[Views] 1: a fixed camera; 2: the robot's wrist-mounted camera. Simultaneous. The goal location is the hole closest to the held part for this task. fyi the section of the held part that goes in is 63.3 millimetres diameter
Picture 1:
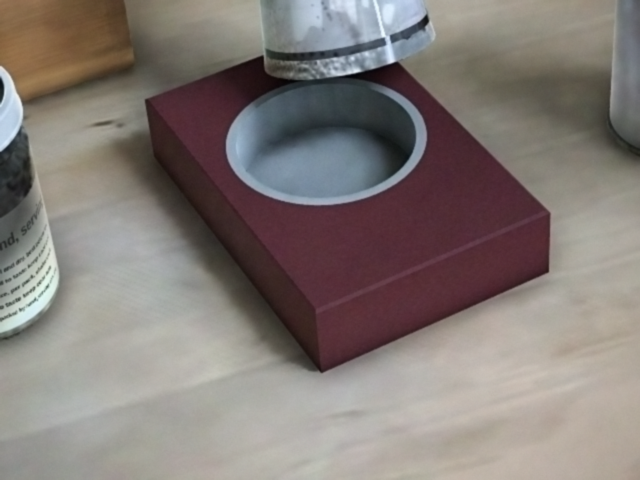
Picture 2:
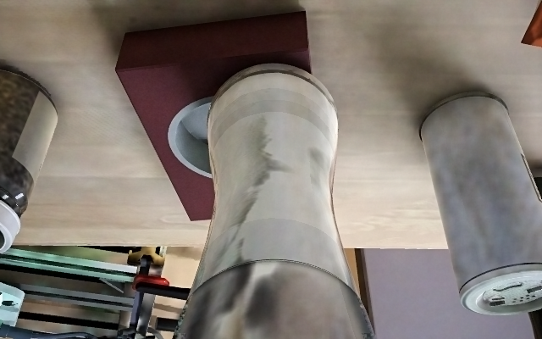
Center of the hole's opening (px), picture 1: (326, 138)
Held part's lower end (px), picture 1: (350, 52)
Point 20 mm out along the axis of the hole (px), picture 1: (322, 94)
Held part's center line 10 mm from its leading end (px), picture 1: (344, 26)
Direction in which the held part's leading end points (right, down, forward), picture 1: [0.20, 0.92, 0.34]
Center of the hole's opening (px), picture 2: (234, 142)
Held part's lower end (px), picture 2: (272, 126)
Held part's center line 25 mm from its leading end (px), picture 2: (272, 149)
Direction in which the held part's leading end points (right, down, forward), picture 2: [0.00, -0.48, 0.87]
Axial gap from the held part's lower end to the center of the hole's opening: 13 mm
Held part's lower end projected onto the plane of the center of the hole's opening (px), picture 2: (272, 106)
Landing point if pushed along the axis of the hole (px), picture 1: (352, 81)
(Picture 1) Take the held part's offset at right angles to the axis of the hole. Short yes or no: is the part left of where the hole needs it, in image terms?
No
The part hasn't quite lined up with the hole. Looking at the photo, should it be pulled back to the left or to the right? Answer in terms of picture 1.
It should be pulled back to the left.
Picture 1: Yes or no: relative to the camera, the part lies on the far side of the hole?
Yes
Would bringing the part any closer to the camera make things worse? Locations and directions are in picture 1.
No
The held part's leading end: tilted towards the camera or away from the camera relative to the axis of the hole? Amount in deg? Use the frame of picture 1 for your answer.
22° towards
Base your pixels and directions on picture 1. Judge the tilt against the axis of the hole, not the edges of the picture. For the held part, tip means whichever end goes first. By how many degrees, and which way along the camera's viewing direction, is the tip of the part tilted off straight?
22° toward the camera
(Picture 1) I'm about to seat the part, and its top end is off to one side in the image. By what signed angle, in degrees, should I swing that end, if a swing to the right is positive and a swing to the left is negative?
7°
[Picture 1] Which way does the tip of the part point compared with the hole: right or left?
Right
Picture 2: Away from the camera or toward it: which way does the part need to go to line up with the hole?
away
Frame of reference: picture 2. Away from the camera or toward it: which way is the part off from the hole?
toward
